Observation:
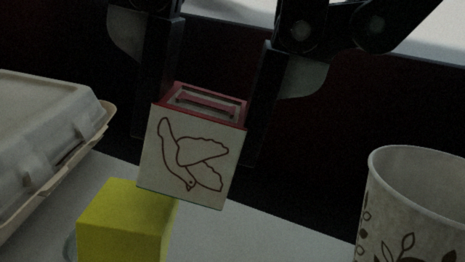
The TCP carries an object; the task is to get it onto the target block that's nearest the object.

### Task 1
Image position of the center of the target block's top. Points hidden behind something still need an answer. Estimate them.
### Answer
x=132, y=202
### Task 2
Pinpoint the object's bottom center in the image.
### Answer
x=187, y=177
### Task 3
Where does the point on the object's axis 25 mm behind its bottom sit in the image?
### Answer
x=203, y=115
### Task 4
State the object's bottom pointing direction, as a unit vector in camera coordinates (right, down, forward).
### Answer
[-0.26, 0.89, 0.37]
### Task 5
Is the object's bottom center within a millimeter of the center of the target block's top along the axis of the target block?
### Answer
No
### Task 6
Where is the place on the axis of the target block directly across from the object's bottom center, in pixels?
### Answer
x=133, y=176
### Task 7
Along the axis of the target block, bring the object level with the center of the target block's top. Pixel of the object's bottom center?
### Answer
x=185, y=202
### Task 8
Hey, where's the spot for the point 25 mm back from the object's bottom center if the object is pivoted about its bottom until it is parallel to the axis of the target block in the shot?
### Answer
x=193, y=114
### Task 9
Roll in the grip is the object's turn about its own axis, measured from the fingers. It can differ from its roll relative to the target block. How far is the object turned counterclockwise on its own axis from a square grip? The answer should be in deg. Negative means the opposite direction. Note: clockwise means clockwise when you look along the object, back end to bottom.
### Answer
-1
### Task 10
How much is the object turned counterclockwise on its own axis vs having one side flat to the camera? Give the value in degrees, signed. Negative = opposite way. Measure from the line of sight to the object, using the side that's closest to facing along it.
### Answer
-5
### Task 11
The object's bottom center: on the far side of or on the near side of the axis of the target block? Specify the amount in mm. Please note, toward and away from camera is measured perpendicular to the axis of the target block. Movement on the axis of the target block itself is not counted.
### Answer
Far side, 0.7 mm
